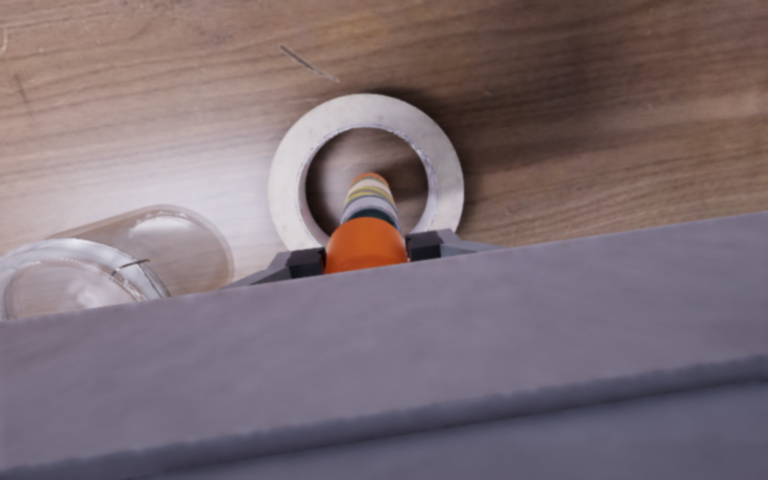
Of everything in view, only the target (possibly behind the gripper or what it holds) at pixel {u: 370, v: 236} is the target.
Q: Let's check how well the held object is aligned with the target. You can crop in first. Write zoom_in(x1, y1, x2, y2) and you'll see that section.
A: zoom_in(310, 180, 430, 300)
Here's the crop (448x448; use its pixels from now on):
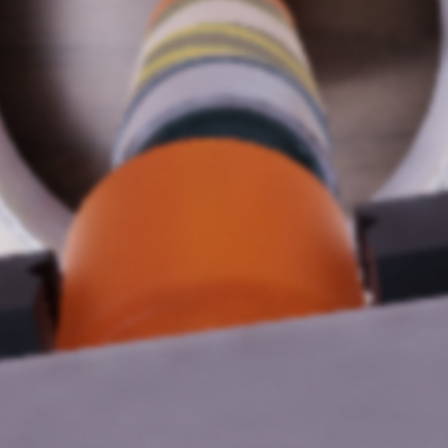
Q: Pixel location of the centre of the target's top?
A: (225, 209)
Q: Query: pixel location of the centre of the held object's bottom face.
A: (209, 267)
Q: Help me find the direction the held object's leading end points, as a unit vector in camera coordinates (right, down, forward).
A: [-0.08, -0.49, 0.87]
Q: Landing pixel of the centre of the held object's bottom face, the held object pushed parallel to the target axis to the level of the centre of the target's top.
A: (210, 209)
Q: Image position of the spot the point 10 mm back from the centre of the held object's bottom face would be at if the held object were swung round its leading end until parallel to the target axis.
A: (208, 305)
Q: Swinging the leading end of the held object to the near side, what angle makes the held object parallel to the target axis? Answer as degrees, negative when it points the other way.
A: -12
